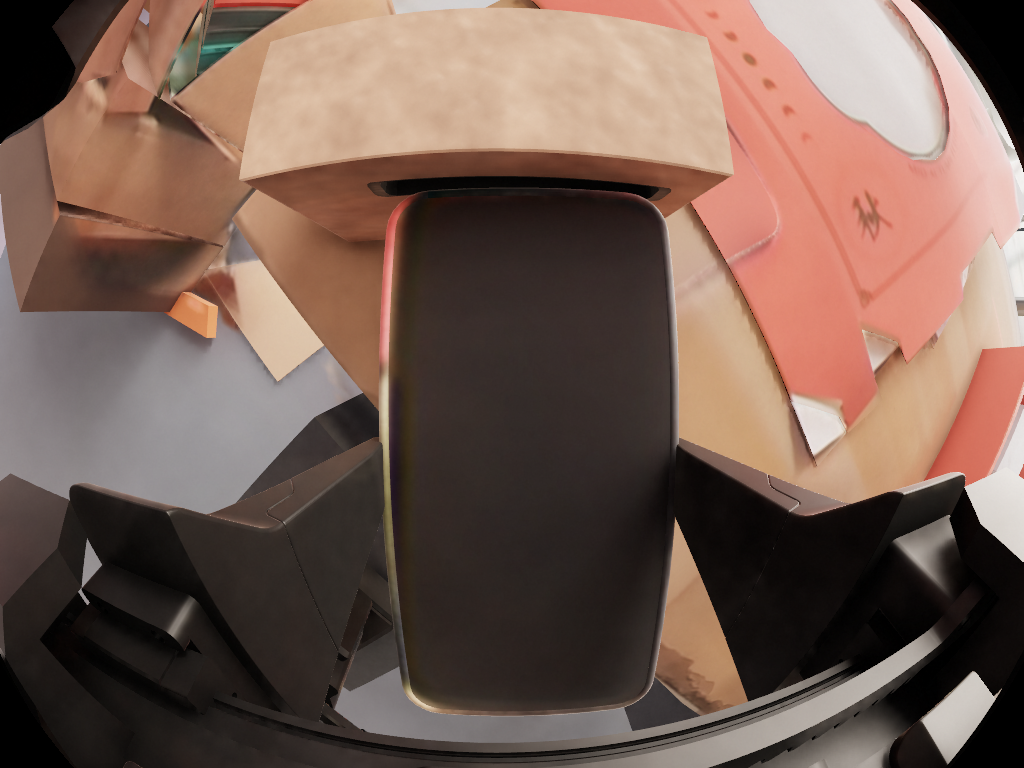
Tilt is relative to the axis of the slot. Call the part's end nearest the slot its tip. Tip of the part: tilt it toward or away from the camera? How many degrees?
Toward, 9.4°
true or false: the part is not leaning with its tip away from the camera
false
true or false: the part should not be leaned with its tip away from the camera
true
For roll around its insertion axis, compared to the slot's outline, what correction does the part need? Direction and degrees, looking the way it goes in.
Clockwise 1.6°
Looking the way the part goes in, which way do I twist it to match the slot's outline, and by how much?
Clockwise, 1.6°
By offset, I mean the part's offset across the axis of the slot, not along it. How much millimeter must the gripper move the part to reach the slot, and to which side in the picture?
1.9 mm to the left
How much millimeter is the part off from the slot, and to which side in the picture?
1.9 mm to the right
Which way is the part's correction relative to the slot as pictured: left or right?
Left
